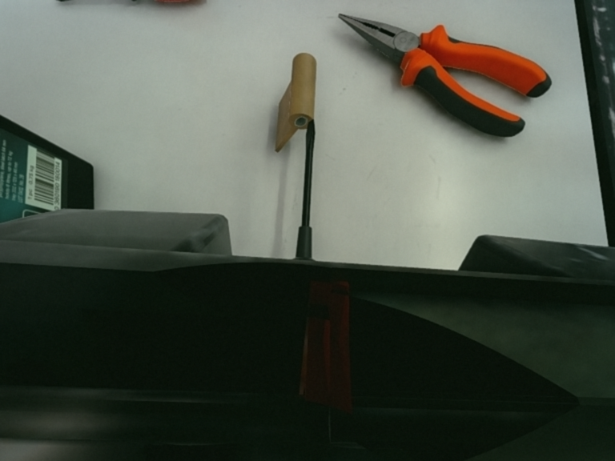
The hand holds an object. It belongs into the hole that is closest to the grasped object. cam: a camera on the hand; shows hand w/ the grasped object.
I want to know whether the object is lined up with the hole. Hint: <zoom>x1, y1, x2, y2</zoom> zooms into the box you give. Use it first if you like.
<zoom>250, 70, 350, 170</zoom>
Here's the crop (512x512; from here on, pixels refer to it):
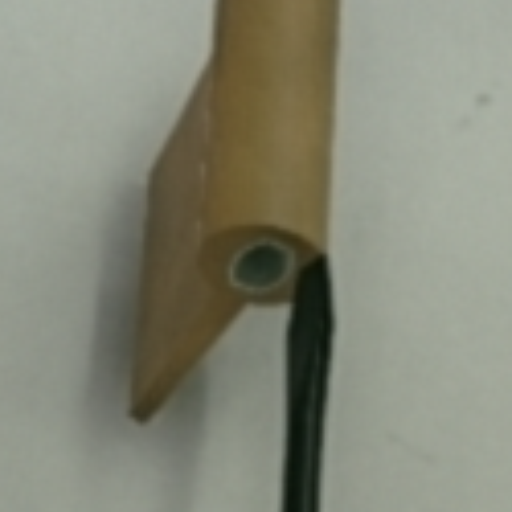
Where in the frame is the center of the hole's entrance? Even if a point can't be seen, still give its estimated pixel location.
[261, 267]
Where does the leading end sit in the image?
[313, 263]
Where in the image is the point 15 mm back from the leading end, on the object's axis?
[307, 376]
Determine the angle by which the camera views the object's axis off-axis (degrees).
54.4
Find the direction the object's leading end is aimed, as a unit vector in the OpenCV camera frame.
[0.05, -0.98, 0.20]
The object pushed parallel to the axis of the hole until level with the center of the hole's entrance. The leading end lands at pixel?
[314, 250]
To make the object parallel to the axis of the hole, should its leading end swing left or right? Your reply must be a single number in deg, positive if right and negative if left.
-0.1
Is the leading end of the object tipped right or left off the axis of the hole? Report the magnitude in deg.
0.1 deg right
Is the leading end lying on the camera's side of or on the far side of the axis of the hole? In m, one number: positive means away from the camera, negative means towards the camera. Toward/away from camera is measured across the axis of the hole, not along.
-0.004
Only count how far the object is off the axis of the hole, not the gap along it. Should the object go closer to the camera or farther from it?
Farther
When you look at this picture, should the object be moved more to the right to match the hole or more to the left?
left
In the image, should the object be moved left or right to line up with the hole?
Left
